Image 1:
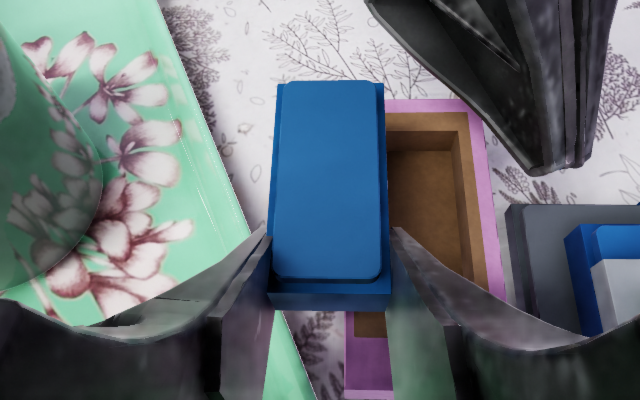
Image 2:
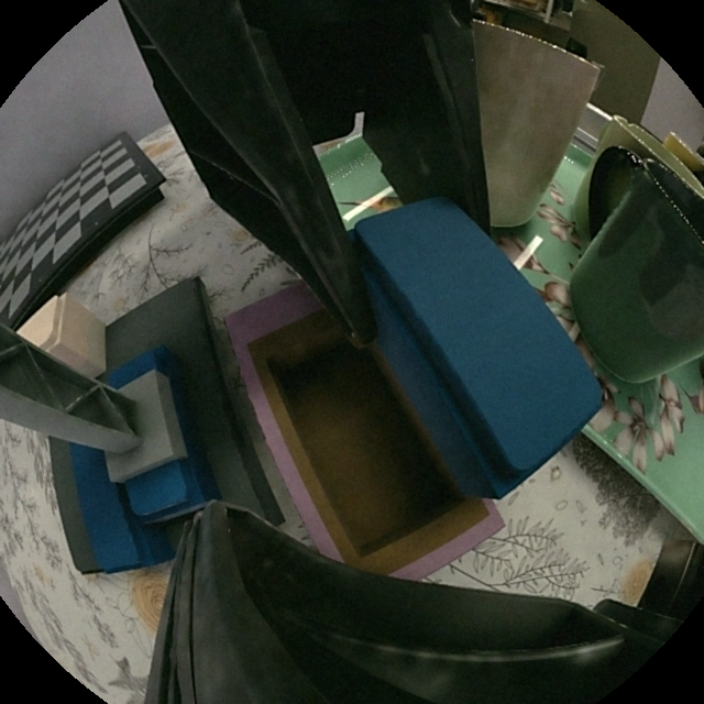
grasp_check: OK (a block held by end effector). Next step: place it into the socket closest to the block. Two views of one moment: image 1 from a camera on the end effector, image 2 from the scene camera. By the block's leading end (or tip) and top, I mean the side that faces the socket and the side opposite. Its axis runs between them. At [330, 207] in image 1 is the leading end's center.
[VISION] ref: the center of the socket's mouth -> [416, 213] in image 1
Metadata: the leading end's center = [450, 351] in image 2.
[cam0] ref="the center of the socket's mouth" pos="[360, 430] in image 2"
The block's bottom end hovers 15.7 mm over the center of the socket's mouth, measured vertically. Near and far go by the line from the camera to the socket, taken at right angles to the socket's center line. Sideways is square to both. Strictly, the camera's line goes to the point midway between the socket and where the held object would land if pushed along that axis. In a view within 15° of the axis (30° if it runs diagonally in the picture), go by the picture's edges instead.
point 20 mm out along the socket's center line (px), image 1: [424, 186]
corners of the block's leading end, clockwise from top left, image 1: [284, 119], [379, 119], [385, 312], [271, 310]
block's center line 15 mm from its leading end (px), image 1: [328, 184]
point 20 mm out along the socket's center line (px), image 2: [360, 416]
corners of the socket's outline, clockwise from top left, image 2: [265, 359], [360, 315], [466, 500], [359, 558]
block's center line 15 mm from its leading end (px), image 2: [468, 323]
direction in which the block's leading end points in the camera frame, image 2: [0.03, 0.40, 0.92]
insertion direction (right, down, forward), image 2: [0.03, 0.40, 0.92]
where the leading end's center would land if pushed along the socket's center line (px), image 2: [436, 372]
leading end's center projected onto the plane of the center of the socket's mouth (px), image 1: [331, 226]
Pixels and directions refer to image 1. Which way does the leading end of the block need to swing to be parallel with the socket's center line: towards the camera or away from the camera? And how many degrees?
0 deg
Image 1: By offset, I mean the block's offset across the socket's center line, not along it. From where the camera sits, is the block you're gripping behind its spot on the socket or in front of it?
In front
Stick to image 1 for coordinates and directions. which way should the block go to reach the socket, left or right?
right
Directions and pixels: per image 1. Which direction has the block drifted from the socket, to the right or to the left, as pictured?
It has drifted to the left.
